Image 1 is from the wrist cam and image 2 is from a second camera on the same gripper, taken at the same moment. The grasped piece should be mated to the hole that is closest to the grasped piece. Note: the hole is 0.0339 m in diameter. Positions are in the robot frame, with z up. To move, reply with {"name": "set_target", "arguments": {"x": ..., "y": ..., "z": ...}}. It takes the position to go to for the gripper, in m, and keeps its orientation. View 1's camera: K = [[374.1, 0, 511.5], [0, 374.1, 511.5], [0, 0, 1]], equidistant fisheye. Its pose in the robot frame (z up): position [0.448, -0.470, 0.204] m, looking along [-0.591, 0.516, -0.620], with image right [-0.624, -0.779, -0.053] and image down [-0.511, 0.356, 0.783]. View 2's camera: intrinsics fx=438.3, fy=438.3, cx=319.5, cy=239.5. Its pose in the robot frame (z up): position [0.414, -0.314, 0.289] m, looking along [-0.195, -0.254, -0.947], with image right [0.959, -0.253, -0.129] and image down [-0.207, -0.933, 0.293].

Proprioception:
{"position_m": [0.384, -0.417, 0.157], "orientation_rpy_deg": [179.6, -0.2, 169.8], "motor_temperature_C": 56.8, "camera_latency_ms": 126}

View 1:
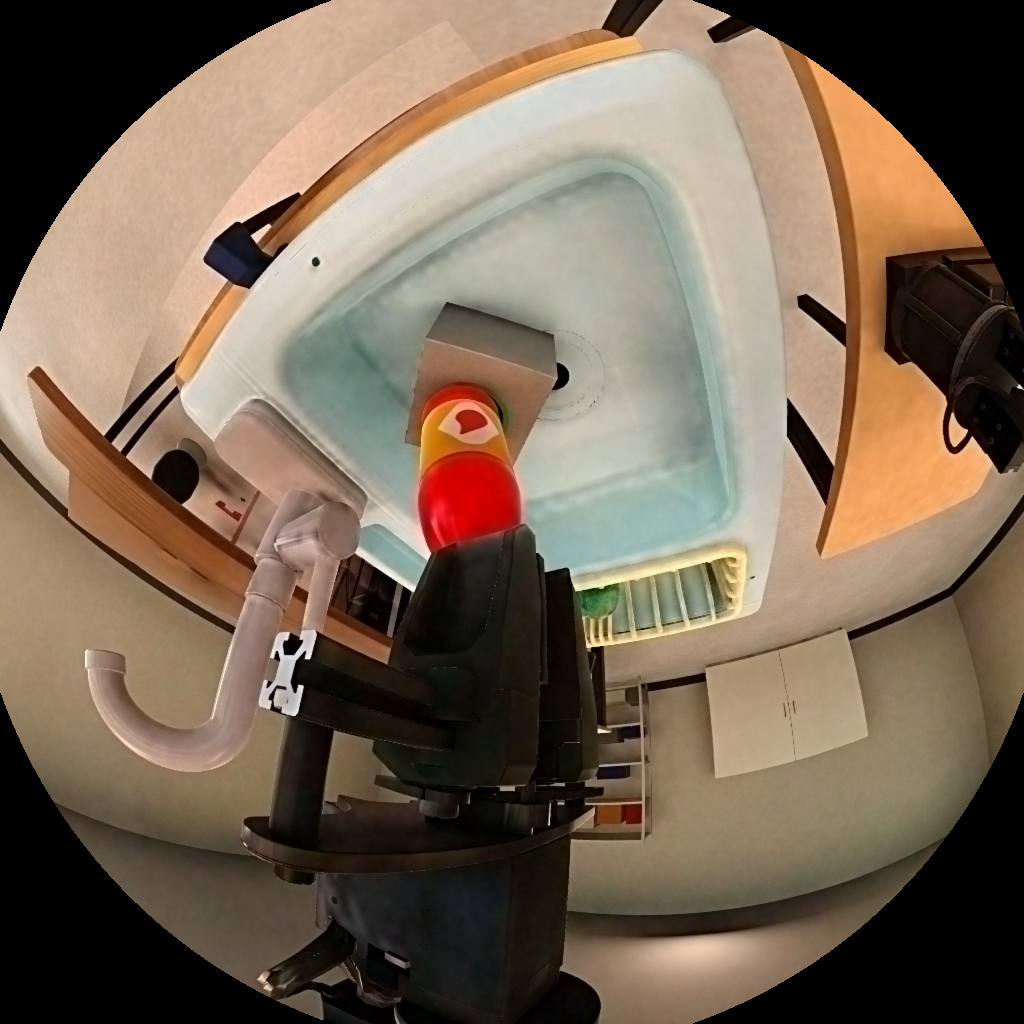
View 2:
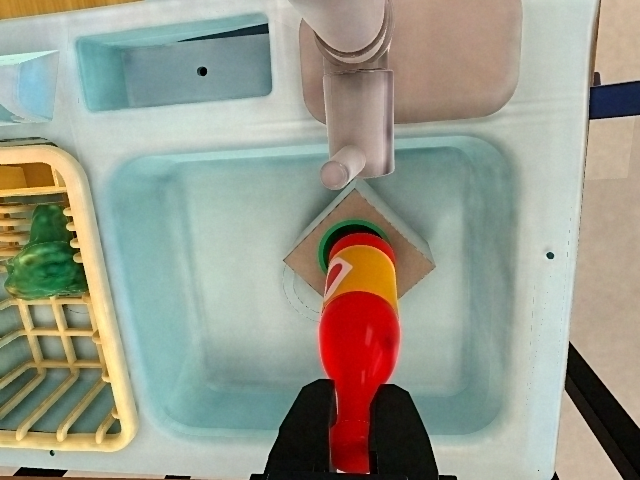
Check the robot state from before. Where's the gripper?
[0.384, -0.417, 0.157]
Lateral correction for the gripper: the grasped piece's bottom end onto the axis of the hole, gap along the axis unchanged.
{"name": "set_target", "arguments": {"x": 0.381, "y": -0.416, "z": 0.157}}
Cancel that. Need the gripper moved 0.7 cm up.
{"name": "set_target", "arguments": {"x": 0.384, "y": -0.417, "z": 0.164}}
